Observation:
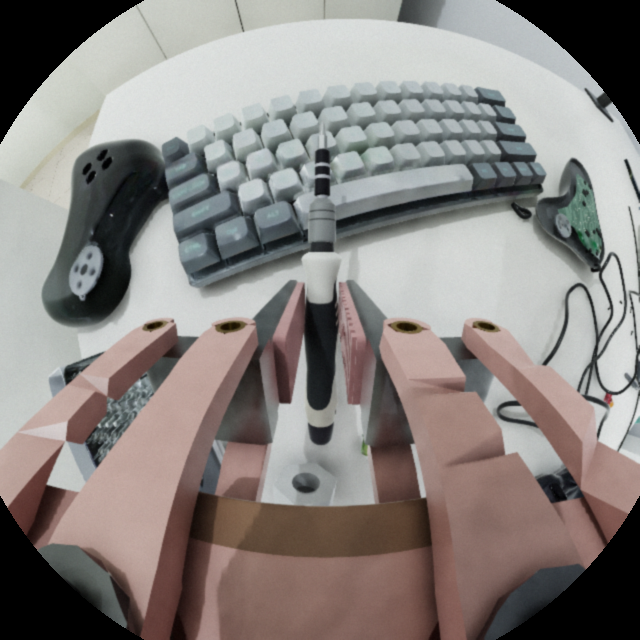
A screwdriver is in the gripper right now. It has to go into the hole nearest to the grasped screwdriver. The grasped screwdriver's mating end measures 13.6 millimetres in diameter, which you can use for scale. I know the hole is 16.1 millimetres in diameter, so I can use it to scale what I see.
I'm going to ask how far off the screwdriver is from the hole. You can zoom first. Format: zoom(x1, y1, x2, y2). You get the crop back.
zoom(210, 320, 420, 530)
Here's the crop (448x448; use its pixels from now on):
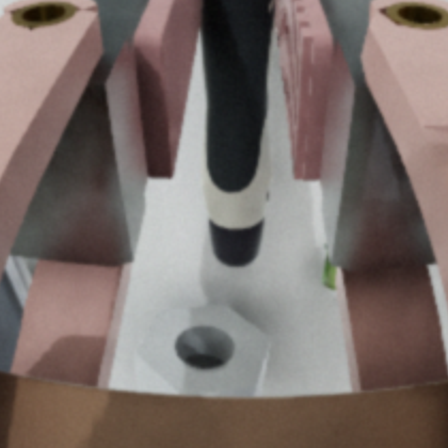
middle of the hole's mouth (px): (204, 346)
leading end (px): (236, 258)
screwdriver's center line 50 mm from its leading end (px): (237, 74)
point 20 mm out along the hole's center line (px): (208, 295)
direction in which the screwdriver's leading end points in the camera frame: [-0.01, 0.97, 0.23]
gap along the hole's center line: 26.2 mm
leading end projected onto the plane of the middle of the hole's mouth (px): (228, 327)
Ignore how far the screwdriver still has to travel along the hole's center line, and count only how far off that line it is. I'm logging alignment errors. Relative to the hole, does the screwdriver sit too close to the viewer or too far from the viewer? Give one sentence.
It sits too far from the viewer.
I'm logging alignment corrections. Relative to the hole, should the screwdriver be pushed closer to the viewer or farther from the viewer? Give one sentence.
It should be pushed closer to the viewer.
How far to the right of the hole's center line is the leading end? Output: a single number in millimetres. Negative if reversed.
5.8
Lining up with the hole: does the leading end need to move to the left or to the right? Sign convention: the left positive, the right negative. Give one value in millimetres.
5.8
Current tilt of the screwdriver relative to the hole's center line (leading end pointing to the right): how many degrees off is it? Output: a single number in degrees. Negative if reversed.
4
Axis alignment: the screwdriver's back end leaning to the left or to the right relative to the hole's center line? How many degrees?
left, 4 degrees
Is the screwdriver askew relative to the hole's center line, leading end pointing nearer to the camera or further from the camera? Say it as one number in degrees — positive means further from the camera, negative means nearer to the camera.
1
